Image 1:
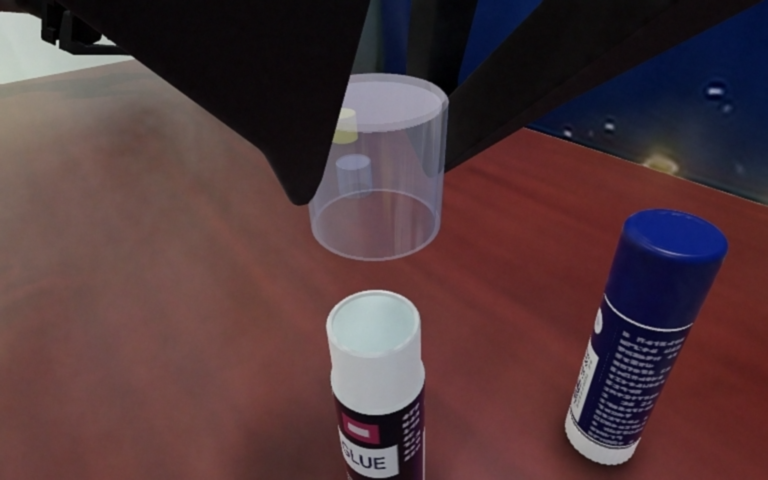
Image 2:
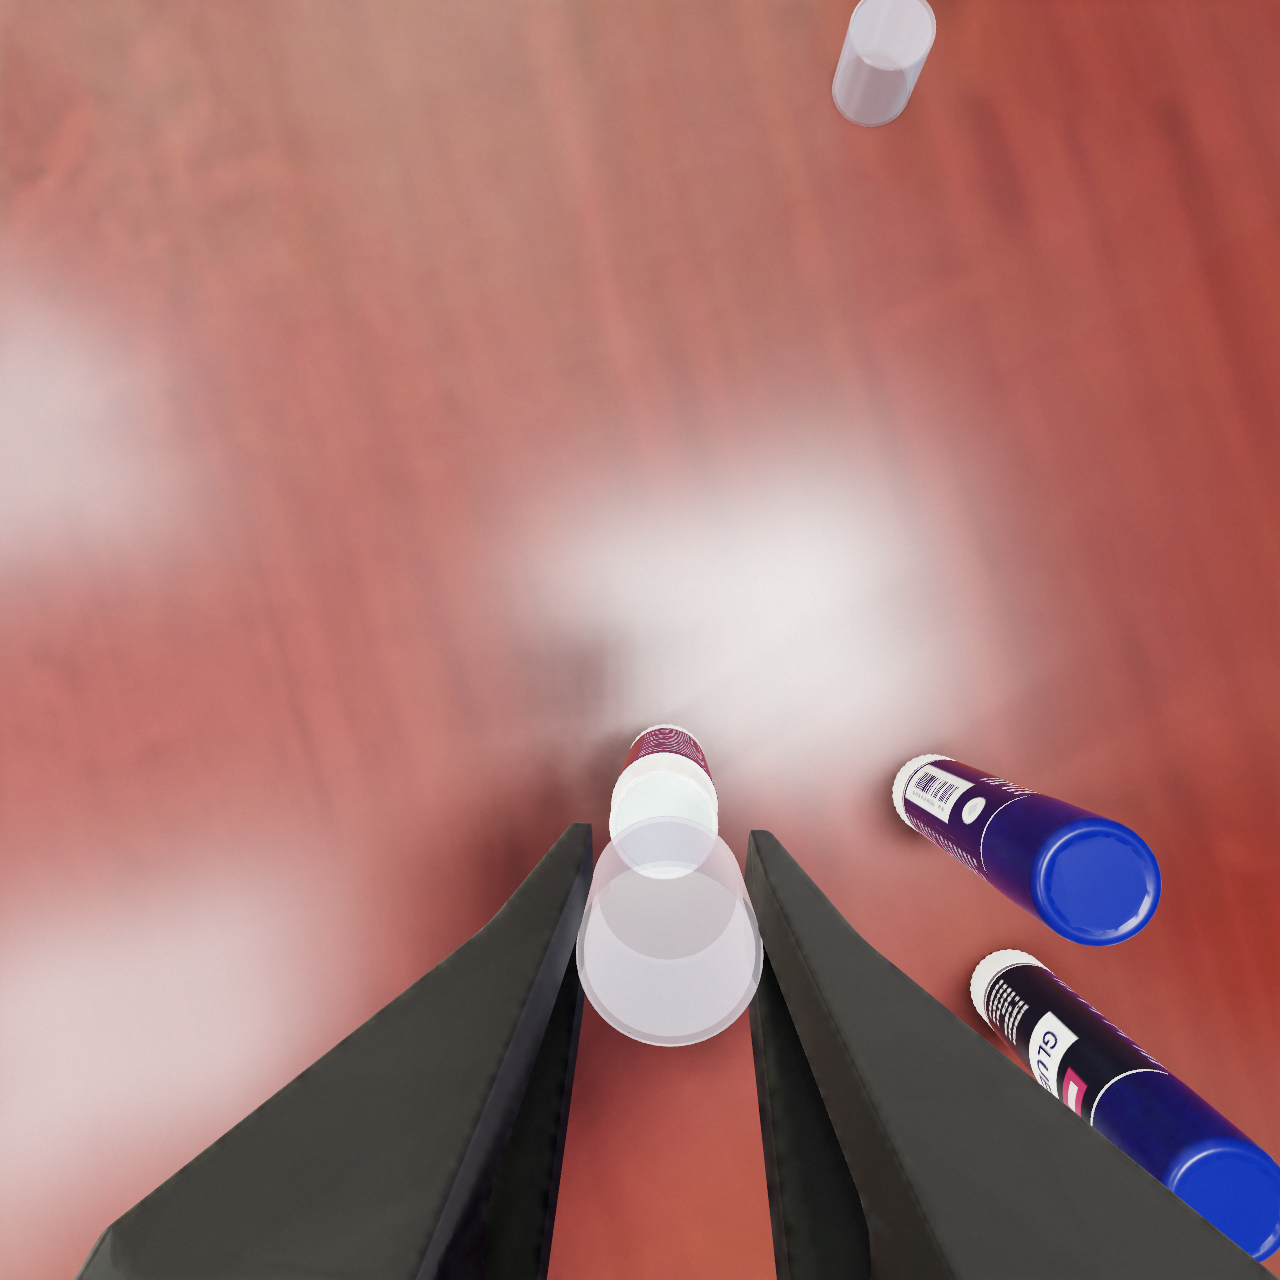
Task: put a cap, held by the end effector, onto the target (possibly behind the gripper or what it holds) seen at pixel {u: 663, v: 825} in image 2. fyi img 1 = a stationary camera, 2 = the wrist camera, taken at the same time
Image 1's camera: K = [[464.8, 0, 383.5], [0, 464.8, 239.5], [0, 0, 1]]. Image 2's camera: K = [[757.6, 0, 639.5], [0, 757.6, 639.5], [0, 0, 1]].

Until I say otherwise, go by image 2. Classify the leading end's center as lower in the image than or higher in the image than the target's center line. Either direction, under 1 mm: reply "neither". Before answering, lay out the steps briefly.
Leading end at x=667, y=890, target at x=663, y=825
Gap along the axis ≈ 30.0 mm
Pushed straight on, it lands at x=668, y=844
Its miss has a component of 19.3 px down in the image
Scale that way ≈ 4.89 px/mm
Offset = 19.3 / 4.89 = 3.9 mm
Answer: lower

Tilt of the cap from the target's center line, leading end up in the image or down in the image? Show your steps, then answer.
Leading end at x=667, y=890
20 mm back along its center line: x=669, y=941
If it were straight, that would be at x=666, y=935
The difference has a component of 5.4 px down in the image
At about 7.22 px/mm, that's 5.4 / 7.22 = 0.7 mm
Its back end leans asin(0.7 / 20) = 2° that way, so its leading end points up in the image
Answer: up

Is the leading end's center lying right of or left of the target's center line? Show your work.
Leading end at x=667, y=890, target at x=663, y=825
Gap along the axis ≈ 30.0 mm
Pushed straight on, it lands at x=668, y=844
Its miss has a component of 4.5 px right
Scale that way ≈ 4.87 px/mm
Offset = 4.5 / 4.87 = 0.9 mm
Answer: right
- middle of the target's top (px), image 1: x=373, y=320
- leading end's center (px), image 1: x=375, y=221
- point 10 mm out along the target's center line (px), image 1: x=370, y=288
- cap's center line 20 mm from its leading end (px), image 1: x=372, y=123
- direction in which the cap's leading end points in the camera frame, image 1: [0.02, 0.80, 0.59]
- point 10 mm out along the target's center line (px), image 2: x=663, y=837
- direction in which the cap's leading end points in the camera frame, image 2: [0.02, -0.02, 1.00]
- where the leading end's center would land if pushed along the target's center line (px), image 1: x=383, y=329
